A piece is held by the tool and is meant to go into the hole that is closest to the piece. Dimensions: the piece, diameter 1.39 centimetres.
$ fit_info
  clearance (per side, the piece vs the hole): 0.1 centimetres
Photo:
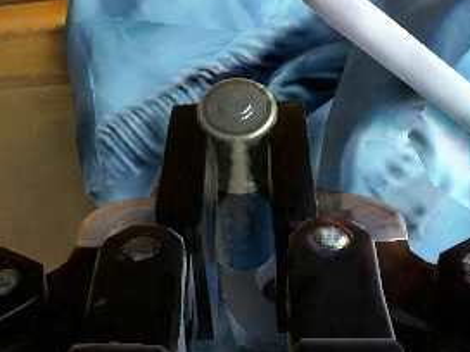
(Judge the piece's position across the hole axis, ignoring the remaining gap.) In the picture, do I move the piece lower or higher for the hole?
Move it higher in the picture.
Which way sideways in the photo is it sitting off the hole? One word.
left
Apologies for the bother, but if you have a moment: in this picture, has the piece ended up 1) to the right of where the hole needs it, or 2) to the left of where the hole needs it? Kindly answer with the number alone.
2
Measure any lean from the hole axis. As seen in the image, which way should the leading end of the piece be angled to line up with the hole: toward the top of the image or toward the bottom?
top
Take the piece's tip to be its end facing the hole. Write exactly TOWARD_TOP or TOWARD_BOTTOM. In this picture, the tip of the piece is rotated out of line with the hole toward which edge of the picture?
TOWARD_BOTTOM
